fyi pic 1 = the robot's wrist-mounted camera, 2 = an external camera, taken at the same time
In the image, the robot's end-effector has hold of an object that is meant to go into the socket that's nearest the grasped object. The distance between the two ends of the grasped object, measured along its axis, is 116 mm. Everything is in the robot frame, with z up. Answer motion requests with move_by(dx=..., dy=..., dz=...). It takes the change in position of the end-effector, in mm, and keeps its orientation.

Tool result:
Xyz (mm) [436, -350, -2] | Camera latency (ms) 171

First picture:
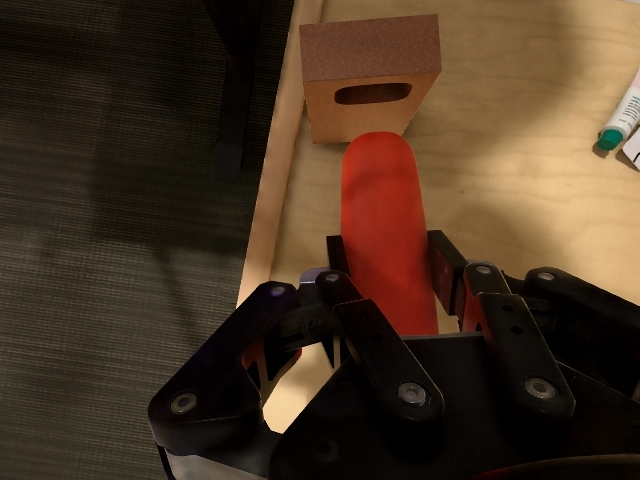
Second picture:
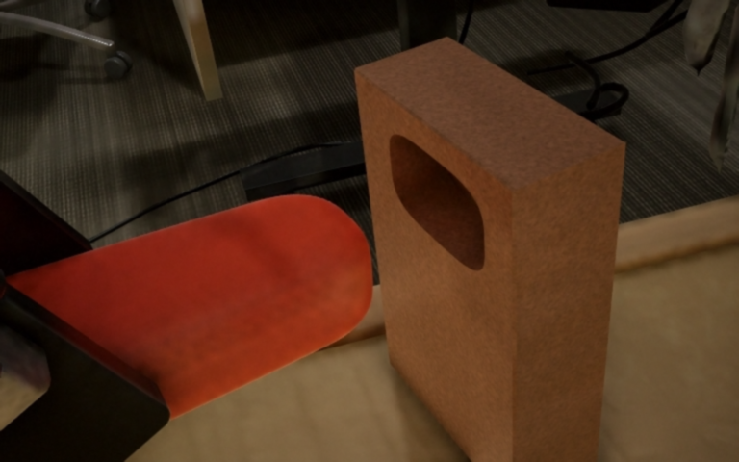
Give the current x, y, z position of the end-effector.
[436, -350, -2]
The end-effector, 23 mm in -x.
move_by(dx=-23, dy=0, dz=0)
